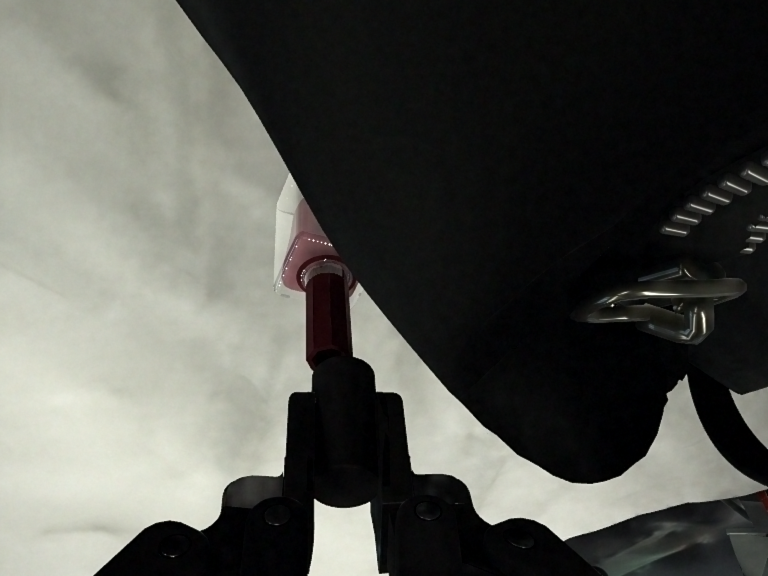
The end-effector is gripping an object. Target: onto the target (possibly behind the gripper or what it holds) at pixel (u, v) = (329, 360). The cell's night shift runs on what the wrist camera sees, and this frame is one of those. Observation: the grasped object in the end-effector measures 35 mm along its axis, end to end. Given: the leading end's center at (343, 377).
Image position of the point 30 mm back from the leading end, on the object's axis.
(345, 471)

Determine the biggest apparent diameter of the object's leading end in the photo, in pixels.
63 px

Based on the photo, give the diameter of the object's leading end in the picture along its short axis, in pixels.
43 px

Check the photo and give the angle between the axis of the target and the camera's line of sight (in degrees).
51°

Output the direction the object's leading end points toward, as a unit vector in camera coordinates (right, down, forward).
[-0.06, -0.64, 0.77]

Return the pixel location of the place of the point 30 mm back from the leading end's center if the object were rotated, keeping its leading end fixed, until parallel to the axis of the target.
(348, 478)

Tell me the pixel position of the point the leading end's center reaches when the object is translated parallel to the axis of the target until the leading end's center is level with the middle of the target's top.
(342, 364)

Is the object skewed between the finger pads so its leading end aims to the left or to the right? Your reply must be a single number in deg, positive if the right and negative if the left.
0

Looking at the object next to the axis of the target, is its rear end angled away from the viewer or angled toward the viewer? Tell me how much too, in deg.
toward, 6°

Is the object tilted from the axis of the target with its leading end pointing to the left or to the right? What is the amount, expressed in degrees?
right, 1°

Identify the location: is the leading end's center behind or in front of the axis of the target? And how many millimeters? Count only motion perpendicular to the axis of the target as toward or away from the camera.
behind, 2.1 mm

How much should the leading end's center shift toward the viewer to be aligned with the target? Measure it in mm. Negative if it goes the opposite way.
2.1
